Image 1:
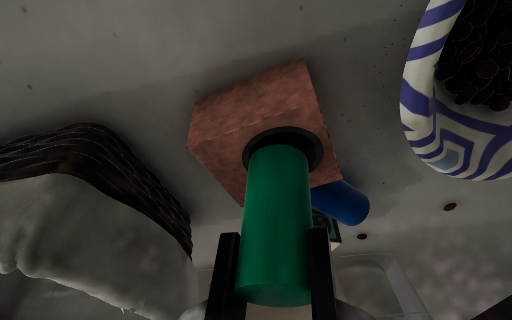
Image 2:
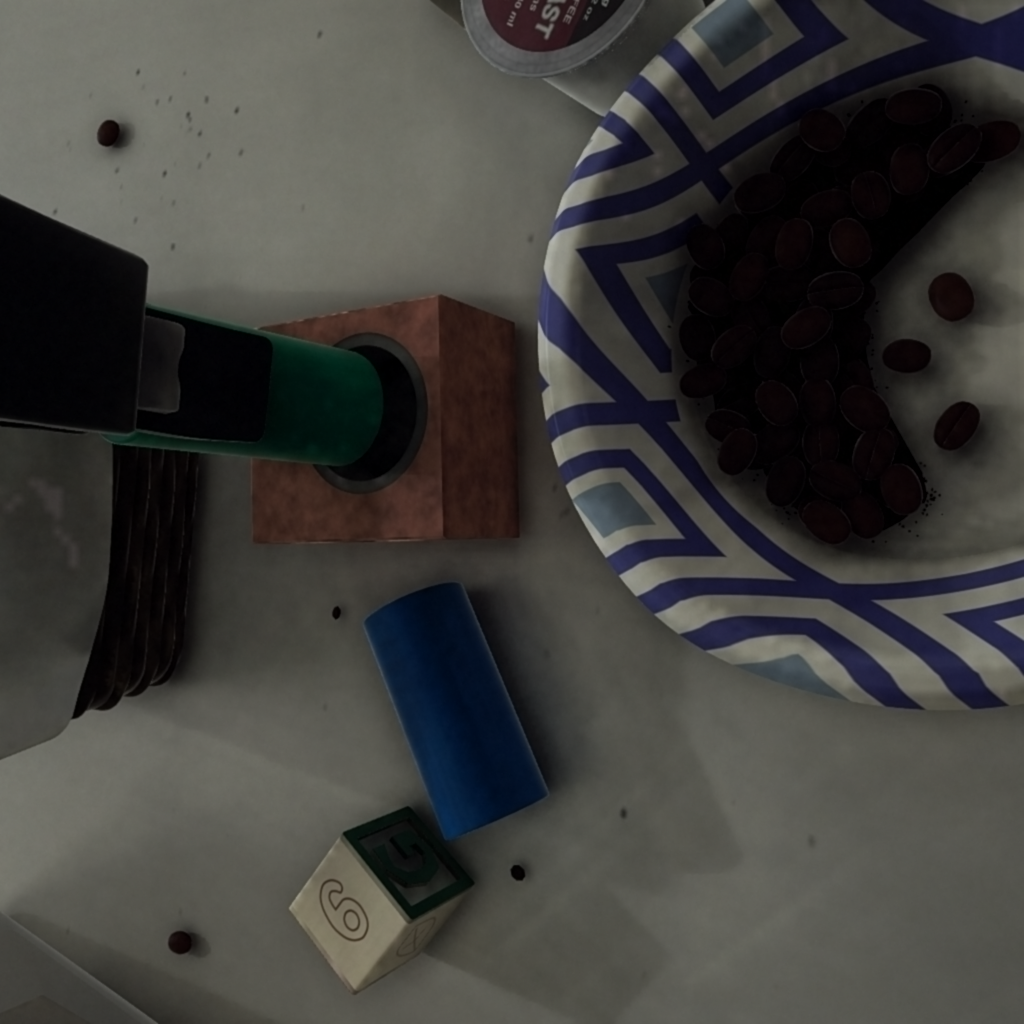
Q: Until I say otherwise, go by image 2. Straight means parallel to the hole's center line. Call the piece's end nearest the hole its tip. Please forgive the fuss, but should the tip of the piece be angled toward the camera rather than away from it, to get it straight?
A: No
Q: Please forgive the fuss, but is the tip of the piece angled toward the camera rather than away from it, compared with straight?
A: Yes
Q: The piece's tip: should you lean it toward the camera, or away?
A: away
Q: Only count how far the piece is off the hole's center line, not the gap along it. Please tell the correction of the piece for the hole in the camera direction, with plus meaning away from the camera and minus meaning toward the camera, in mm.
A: -2.6 mm
